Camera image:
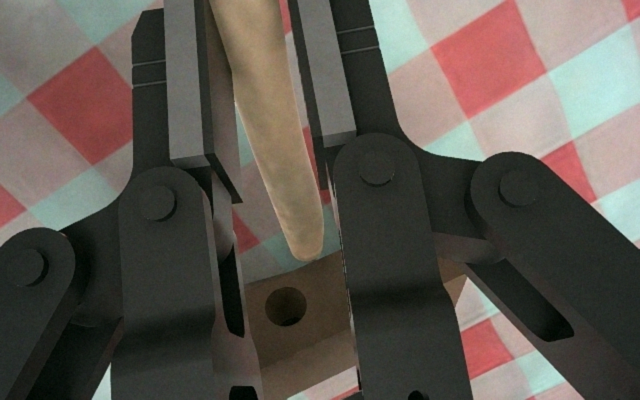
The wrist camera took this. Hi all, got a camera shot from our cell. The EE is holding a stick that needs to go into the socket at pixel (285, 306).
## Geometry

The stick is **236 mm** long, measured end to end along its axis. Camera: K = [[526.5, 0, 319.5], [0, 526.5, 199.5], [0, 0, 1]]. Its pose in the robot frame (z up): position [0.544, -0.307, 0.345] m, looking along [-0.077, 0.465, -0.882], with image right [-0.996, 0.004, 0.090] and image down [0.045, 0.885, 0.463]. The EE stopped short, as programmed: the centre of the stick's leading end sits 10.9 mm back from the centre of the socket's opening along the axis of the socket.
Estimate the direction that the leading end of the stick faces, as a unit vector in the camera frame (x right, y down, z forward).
[0.06, 0.47, 0.88]
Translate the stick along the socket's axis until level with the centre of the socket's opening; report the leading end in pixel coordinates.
[309, 259]
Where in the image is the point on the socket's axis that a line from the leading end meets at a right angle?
[282, 295]
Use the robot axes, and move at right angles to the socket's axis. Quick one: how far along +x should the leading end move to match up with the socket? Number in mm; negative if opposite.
+10.2
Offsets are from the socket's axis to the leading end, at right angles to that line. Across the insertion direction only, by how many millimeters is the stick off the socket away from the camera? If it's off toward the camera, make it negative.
+17.0 mm
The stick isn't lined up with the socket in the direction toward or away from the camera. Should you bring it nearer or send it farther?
Nearer
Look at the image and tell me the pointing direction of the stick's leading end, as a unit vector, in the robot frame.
[-0.11, 0.83, -0.55]
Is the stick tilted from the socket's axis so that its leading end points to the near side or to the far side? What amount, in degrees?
4.3 deg to the far side
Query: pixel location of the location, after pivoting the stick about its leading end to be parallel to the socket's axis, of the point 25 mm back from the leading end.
[300, 212]
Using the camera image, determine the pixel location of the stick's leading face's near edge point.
[310, 261]
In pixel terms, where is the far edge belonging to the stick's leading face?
[302, 232]
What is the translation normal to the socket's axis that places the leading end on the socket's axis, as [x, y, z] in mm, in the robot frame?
[10.2, 10.2, 16.0]
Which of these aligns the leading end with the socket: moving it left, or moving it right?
Left
